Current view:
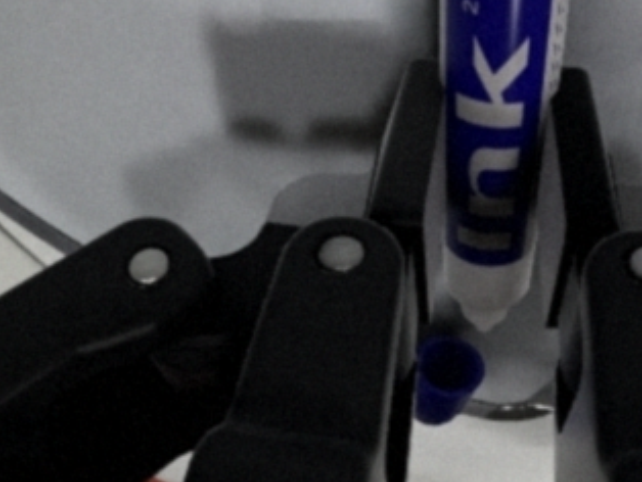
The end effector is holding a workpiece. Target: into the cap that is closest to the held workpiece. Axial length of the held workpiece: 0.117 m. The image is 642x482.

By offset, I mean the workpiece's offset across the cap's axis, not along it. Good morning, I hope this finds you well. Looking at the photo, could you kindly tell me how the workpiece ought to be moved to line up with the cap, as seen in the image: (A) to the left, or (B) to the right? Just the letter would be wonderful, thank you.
A
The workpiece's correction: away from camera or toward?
Toward the camera.
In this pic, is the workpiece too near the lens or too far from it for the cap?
Too far
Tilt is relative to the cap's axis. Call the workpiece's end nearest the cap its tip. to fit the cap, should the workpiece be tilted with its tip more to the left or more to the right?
left
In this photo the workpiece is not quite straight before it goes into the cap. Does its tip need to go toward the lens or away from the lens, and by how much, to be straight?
Toward the lens, 4°
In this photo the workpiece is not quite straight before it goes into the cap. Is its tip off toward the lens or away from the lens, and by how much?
Away from the lens, 4°
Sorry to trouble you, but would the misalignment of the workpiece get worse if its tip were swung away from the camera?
Yes
